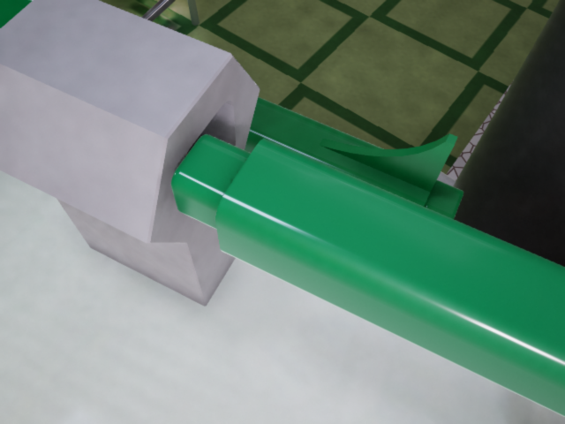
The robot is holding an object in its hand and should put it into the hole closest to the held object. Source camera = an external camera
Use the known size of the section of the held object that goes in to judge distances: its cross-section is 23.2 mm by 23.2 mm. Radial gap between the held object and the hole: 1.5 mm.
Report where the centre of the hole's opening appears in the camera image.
[210, 158]

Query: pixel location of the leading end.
[191, 172]

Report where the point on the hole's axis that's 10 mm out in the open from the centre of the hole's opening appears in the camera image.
[243, 174]

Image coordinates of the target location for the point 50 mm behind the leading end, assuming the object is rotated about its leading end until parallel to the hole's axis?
[388, 262]

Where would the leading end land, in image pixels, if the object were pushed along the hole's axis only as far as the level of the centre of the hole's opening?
[182, 168]

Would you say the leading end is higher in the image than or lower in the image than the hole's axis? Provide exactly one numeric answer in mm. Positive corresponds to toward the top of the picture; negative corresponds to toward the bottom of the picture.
-5.0

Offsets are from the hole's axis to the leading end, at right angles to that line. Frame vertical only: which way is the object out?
Toward the bottom

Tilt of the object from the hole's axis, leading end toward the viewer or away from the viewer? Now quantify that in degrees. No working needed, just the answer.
0°

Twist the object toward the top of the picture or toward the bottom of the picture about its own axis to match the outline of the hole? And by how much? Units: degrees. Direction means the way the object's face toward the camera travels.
Up, 1°

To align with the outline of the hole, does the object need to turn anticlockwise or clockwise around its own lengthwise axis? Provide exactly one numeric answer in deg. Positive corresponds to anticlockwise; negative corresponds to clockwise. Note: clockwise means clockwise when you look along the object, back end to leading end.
-1

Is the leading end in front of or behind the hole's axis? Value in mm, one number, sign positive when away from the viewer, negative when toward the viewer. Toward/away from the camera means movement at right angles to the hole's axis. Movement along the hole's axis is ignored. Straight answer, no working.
-13.8

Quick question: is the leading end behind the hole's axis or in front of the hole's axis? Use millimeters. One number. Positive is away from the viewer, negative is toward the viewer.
-13.8
